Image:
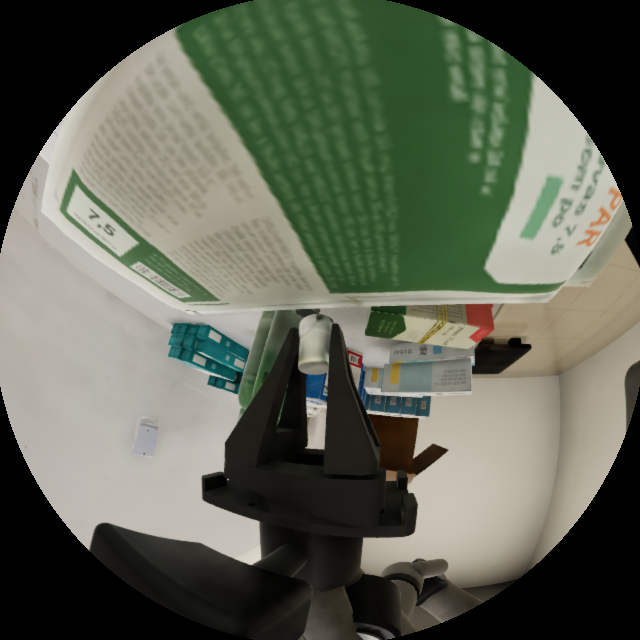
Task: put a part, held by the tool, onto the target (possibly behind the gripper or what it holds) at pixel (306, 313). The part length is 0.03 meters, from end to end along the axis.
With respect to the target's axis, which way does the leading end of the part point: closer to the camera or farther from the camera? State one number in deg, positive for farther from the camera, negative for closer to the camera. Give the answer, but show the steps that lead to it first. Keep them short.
Leading end at (316, 324)
20 mm back along its center line: (314, 353)
If it were straight, that would be at (310, 355)
The difference has a component of 2.1 px closer to the camera
At about 0.48 px/mm, that's 2.1 / 0.48 = 4.4 mm
Its tail end leans asin(4.4 / 20) = 13° that way, so its leading end points farther from the camera
So: 13

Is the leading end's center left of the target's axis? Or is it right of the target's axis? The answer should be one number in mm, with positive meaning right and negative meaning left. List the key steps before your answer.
Leading end at (316, 324), target at (306, 313)
Gap along the axis ≈ 6.0 mm
Pushed straight on, it lands at (318, 315)
Its miss has a component of 12.8 px right
Scale that way ≈ 1.61 px/mm
Offset = 12.8 / 1.61 = 8.0 mm
So: 8.0

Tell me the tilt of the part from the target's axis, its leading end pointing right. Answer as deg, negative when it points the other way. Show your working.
Leading end at (316, 324)
20 mm back along its center line: (314, 353)
If it were straight, that would be at (310, 355)
The difference has a component of 4.0 px right
At about 1.77 px/mm, that's 4.0 / 1.77 = 2.3 mm
Its tail end leans asin(2.3 / 20) = 7° that way, so its leading end points left
So: -7

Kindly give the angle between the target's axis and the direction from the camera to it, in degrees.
65 degrees

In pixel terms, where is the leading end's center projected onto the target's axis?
(303, 321)
